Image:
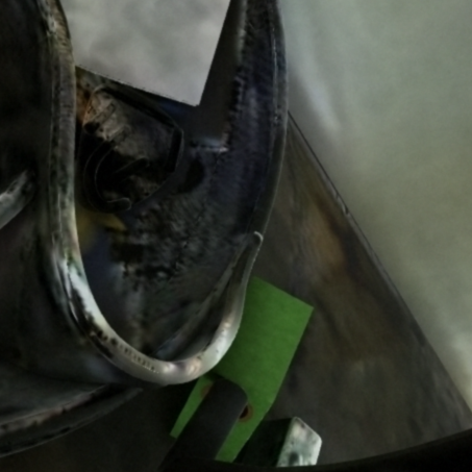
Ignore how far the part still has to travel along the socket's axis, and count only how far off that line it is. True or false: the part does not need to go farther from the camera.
False

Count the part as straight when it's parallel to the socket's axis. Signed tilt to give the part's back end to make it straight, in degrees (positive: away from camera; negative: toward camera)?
-4.4°

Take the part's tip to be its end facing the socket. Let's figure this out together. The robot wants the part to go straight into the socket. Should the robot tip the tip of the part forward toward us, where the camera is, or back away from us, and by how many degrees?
Back away from us, 4.4 degrees.

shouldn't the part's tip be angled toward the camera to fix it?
no

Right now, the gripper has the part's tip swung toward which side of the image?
Right

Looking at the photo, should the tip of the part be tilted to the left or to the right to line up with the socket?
To the left.

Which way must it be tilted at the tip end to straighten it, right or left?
left
